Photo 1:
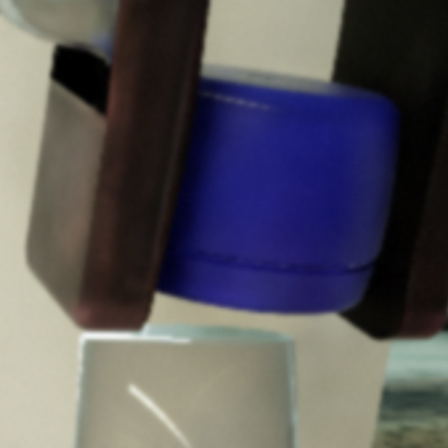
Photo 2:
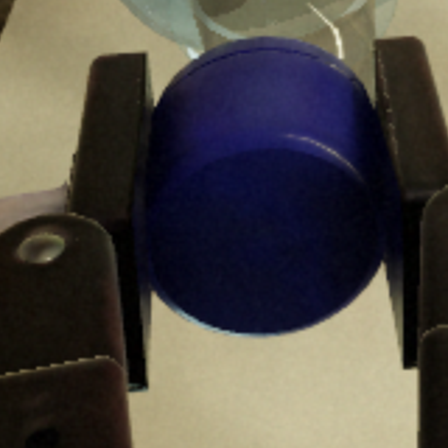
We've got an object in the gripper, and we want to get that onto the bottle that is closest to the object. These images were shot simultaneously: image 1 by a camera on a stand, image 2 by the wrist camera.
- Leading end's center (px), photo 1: (231, 279)
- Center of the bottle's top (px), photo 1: (188, 336)
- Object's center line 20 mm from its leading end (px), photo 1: (260, 94)
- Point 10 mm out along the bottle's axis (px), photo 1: (190, 243)
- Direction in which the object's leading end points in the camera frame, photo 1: [-0.14, 0.96, 0.24]
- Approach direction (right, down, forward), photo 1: [-0.02, 0.99, 0.10]
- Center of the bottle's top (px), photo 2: (297, 91)
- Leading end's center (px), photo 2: (263, 129)
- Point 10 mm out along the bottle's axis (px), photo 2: (305, 147)
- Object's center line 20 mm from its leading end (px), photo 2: (265, 233)
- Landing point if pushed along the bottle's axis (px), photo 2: (260, 95)
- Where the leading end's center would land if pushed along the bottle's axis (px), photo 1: (229, 334)

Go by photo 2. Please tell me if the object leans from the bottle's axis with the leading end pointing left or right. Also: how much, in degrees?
Right, 3°

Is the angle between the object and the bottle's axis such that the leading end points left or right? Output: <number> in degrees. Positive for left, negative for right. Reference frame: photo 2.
-3

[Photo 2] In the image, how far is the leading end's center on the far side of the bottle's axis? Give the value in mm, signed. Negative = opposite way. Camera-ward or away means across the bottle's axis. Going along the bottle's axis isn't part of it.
0

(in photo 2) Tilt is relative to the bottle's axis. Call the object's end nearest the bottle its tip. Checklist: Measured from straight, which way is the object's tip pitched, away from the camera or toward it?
The tip is pitched 10° away from the camera.

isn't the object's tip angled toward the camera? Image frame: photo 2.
no

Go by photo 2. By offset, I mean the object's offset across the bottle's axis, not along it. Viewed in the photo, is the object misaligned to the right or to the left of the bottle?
Left

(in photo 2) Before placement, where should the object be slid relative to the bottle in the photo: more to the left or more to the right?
It should be slid more to the right.

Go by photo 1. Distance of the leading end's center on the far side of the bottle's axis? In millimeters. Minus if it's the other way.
2

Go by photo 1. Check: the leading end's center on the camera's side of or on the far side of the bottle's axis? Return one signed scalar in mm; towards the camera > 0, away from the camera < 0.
-2

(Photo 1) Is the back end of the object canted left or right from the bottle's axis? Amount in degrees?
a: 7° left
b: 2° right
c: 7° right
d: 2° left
c
